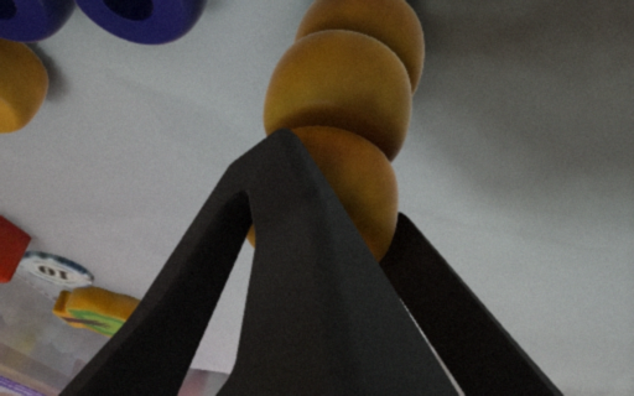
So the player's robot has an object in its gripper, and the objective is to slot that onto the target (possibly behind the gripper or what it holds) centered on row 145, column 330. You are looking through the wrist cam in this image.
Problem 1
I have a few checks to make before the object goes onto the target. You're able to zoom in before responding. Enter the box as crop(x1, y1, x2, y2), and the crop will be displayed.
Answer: crop(230, 20, 470, 260)
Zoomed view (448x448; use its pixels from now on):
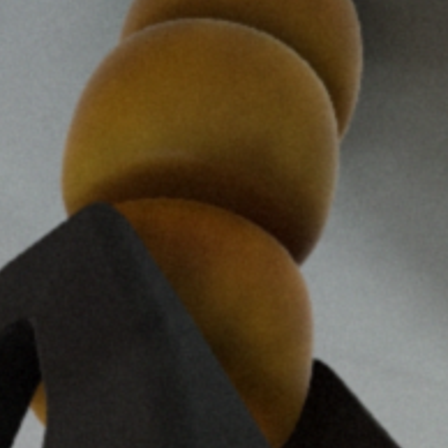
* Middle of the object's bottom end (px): (183, 274)
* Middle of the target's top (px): (186, 234)
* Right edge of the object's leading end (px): (303, 299)
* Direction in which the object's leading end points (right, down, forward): [0.18, -0.80, 0.57]
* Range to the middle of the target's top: 10.6 cm
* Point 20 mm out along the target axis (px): (150, 407)
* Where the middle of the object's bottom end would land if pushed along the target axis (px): (185, 265)
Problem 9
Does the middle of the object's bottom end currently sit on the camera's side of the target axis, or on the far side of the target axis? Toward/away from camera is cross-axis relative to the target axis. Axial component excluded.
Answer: Far side
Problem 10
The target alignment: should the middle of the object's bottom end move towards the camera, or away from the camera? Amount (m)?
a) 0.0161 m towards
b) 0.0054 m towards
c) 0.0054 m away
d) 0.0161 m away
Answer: b
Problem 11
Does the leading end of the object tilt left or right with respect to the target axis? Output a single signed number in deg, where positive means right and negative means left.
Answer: +0.6
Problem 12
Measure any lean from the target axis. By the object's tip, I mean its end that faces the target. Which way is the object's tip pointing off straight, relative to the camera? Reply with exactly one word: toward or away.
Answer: away
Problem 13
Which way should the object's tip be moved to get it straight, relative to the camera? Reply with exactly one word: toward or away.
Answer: toward
